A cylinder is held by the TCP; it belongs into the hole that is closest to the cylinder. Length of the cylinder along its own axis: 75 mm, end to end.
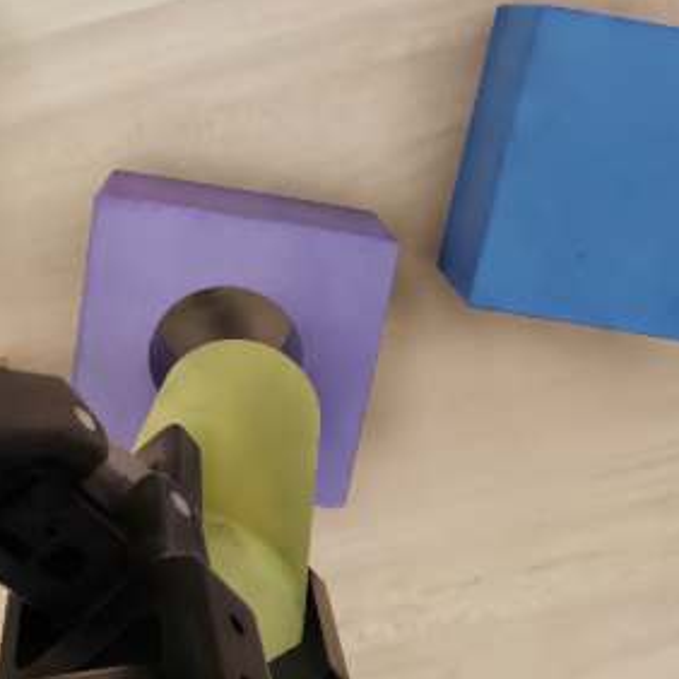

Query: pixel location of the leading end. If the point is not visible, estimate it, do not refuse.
(238, 413)

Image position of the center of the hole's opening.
(225, 360)

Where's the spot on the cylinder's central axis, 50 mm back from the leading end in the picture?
(208, 531)

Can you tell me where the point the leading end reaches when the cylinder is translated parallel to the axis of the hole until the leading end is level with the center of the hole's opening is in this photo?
(237, 381)

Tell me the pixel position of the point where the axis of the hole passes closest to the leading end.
(225, 390)

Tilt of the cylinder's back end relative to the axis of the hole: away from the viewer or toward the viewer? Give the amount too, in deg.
away, 1°

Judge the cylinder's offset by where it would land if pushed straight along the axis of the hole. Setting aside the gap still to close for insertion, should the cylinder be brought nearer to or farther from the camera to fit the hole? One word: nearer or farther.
nearer

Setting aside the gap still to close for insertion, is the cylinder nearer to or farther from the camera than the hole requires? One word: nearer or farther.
farther

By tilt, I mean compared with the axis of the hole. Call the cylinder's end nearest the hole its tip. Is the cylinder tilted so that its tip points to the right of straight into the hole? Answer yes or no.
yes

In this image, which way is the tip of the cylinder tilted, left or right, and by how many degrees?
Right, 7 degrees
